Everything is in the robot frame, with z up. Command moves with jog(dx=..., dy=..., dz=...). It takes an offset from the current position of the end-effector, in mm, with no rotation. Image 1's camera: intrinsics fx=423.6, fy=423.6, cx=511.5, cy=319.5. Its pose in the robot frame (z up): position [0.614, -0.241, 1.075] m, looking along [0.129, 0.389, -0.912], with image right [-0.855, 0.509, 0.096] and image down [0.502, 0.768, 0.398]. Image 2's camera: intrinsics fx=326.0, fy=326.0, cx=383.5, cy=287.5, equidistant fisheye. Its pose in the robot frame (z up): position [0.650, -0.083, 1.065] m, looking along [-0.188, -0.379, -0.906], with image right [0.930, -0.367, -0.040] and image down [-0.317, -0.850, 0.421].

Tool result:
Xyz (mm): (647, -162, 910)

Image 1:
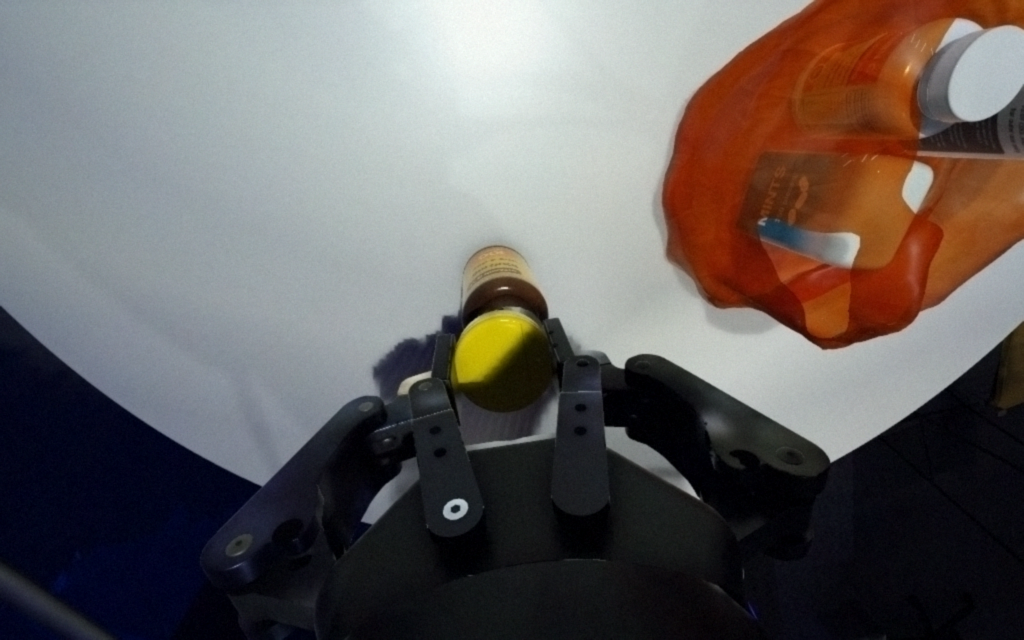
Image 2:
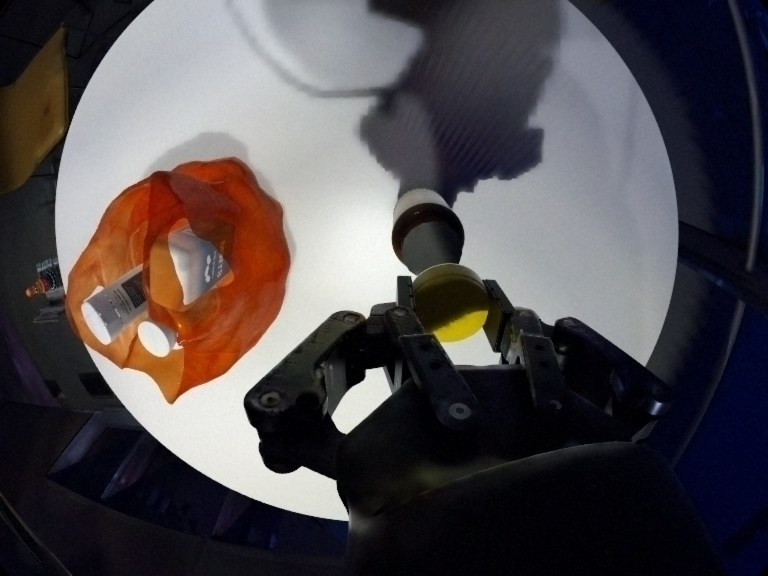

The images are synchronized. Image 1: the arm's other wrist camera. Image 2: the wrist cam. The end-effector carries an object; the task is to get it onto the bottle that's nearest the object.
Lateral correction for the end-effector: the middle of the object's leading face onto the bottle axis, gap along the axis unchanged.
jog(dx=0, dy=12, dz=0)
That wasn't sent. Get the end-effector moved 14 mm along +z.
jog(dx=0, dy=0, dz=14)
